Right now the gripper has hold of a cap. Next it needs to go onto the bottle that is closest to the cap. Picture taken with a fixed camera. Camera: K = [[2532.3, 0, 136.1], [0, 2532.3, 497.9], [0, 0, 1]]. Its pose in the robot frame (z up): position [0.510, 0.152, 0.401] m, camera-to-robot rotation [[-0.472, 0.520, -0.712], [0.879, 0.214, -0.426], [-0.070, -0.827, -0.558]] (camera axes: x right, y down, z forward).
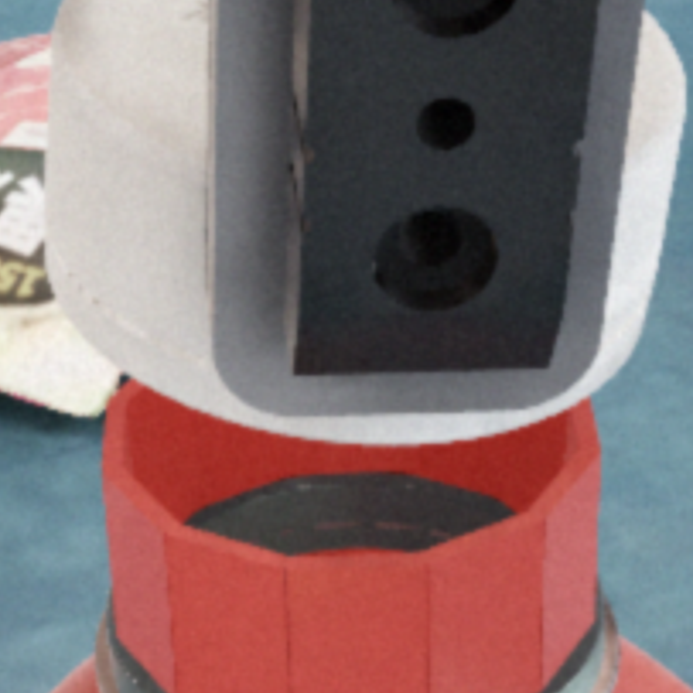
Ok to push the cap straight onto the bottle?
No. Swing the cap's top 7 degrees to the left and 3 degrees further from the camera, pivoting on its bottom. Move the cap 1.6 mm nearer to the camera. Then guide it straight on.

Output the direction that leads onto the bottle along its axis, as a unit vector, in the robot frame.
[0.00, 0.00, -1.00]

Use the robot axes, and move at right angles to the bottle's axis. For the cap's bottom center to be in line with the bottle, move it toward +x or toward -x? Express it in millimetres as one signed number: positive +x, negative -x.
1.5

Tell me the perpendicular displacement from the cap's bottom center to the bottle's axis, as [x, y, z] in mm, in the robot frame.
[1.5, 0.6, 0.0]

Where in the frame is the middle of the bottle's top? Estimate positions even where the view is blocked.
(346, 425)

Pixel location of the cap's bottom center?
(343, 270)

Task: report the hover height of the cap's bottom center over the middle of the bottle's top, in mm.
11.3

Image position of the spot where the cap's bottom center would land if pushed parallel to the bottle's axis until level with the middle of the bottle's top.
(347, 412)

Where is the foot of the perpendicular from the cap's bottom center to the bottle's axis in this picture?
(342, 282)
